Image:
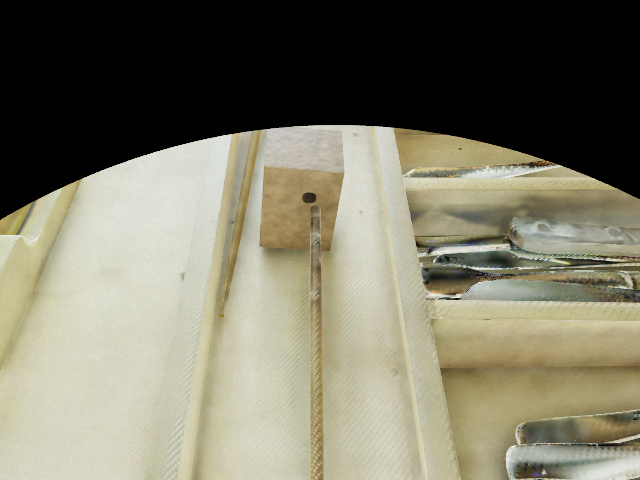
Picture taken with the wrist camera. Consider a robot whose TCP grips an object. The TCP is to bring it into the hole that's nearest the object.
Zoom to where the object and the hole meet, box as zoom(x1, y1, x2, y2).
zoom(260, 160, 360, 260)
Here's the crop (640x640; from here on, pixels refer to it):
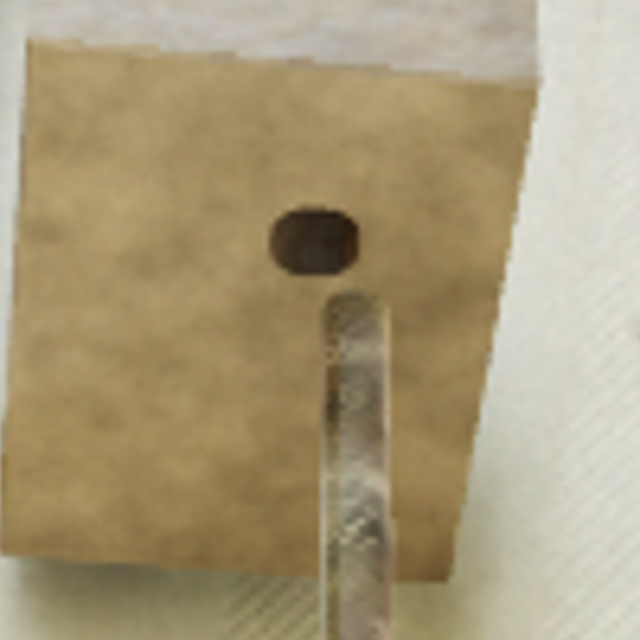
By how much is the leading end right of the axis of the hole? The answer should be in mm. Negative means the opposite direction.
3.1
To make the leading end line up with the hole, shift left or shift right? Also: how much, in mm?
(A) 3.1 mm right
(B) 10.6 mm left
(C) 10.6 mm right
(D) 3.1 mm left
D
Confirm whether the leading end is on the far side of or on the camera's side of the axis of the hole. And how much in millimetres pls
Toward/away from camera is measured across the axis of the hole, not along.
0.8 mm to the far side
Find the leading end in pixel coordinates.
(354, 309)
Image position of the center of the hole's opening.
(314, 242)
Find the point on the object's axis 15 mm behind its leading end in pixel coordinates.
(355, 440)
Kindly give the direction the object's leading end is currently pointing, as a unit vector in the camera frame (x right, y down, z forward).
[-0.01, -0.69, 0.72]
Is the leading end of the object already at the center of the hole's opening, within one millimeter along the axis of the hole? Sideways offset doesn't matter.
No
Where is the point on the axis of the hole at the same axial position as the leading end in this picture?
(314, 301)
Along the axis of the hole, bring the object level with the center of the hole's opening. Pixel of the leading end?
(353, 250)
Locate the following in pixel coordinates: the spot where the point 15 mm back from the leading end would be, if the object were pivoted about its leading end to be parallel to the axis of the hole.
(355, 442)
